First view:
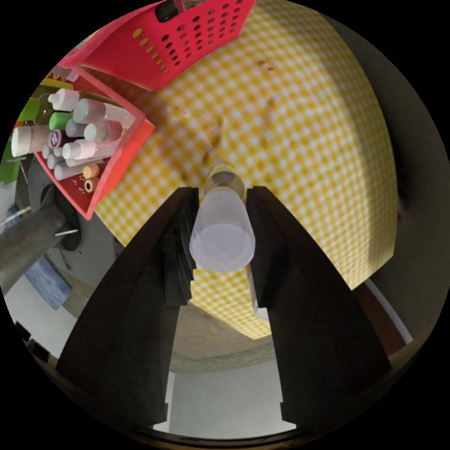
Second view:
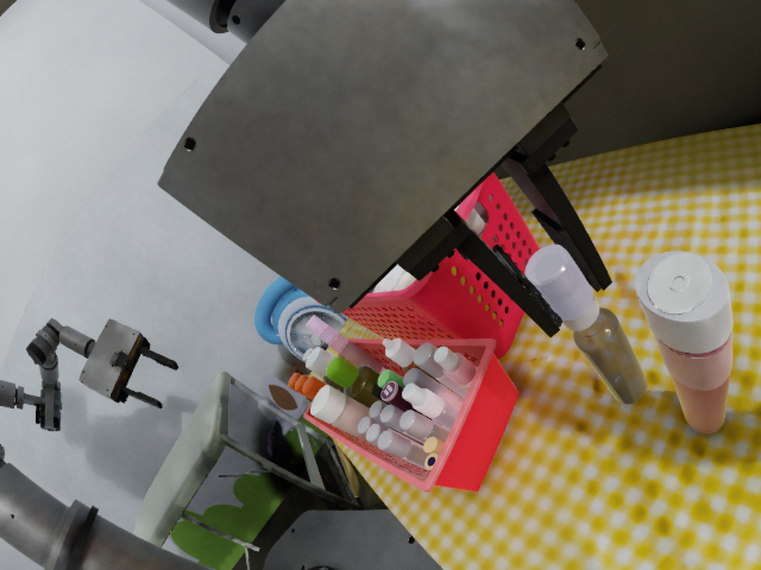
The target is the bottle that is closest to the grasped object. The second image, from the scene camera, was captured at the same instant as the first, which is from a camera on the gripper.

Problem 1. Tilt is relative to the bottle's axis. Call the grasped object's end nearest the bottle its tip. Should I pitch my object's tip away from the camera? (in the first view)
Yes.

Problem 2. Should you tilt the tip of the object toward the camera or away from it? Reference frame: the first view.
away
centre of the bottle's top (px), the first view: (224, 194)
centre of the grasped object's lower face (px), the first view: (222, 205)
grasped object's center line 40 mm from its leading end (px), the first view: (222, 243)
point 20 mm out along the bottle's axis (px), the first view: (225, 203)
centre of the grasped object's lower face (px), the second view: (580, 312)
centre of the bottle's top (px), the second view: (590, 322)
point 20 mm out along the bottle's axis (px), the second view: (578, 303)
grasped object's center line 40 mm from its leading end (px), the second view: (549, 269)
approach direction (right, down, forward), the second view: [0.72, 0.59, 0.35]
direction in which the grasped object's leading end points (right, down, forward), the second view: [0.72, 0.57, 0.39]
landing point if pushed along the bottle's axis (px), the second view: (590, 327)
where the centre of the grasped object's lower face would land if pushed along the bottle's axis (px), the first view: (221, 198)
